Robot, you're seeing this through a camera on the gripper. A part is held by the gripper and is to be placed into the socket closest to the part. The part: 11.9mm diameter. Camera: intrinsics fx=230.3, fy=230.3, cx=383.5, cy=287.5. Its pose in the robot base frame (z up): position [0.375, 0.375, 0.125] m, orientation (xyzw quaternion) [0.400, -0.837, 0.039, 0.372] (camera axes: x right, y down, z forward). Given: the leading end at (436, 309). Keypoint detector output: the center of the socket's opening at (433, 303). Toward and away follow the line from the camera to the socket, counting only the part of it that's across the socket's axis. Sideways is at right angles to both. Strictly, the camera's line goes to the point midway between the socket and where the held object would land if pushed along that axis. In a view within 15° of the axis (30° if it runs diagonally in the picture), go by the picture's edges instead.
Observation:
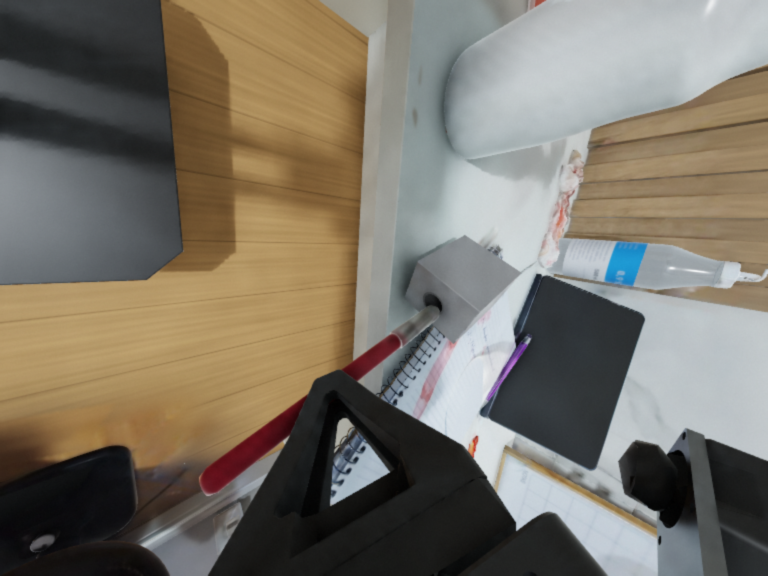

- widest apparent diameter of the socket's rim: 22 px
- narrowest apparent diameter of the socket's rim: 14 px
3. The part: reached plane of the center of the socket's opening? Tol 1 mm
yes
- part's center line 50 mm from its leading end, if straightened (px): (385, 348)
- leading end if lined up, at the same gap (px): (432, 304)
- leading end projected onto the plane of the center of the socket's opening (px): (437, 308)
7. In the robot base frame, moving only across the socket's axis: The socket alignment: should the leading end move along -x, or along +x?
+x
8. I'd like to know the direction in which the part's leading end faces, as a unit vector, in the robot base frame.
[-0.31, -0.95, 0.01]
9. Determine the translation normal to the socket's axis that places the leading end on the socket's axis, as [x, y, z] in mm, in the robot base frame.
[3.2, -1.0, -3.3]
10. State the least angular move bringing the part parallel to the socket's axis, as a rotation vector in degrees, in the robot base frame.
[0, 0, 0]
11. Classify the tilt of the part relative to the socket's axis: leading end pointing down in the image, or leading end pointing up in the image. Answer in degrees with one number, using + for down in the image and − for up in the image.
0.3
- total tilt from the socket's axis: 0.4°
